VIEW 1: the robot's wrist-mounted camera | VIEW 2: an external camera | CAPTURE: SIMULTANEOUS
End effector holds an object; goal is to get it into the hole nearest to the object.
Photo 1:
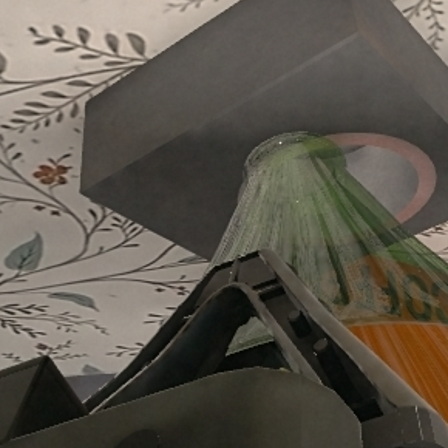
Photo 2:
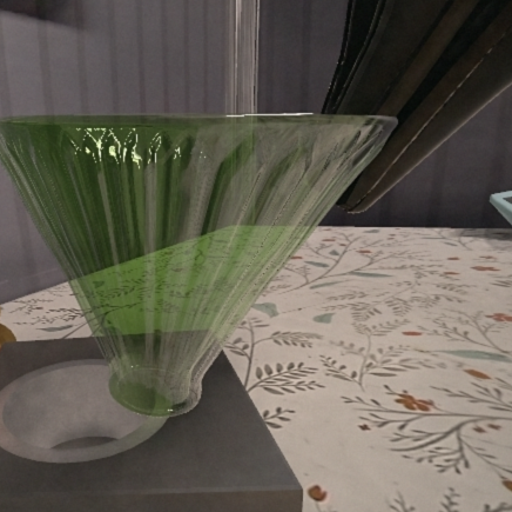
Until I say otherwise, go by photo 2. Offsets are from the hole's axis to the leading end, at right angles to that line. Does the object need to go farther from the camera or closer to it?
Farther from the camera, by 2.5 mm.

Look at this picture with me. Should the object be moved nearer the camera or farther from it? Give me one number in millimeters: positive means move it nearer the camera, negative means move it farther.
-2.5 mm

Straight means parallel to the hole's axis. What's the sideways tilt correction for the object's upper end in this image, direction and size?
Left, 6°

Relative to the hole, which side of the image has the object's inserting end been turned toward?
Left

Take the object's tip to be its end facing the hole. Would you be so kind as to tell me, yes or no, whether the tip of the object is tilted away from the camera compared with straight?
Yes

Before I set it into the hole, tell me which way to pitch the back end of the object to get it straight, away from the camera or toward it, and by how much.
Away from the camera by 5°

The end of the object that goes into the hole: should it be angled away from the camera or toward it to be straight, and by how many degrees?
Toward the camera, 5°

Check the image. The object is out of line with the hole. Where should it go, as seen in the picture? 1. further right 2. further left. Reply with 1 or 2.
2
